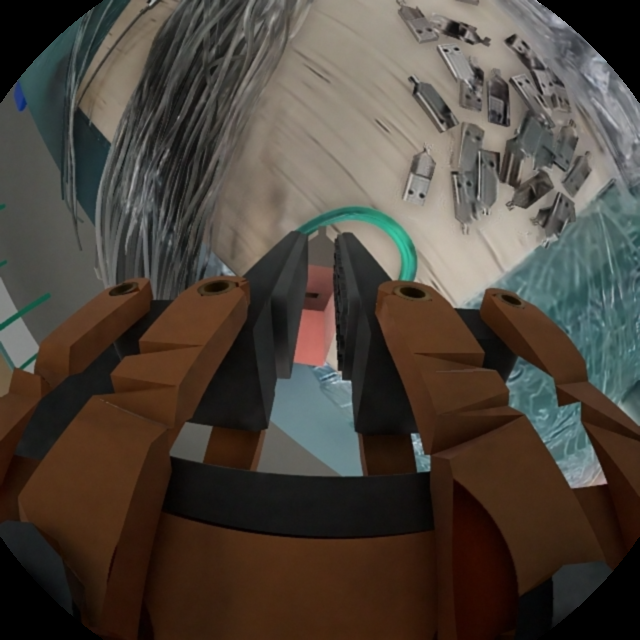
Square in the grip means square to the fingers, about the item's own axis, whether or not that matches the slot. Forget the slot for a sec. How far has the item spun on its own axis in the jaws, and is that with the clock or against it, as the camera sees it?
11 degrees with the clock

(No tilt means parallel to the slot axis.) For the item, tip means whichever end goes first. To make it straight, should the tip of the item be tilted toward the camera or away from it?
The tip should be tilted 16° toward the camera.

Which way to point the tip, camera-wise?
Toward the camera.

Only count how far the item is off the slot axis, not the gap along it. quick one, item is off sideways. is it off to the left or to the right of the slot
to the right

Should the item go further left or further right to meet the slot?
left

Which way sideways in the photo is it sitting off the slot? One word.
right
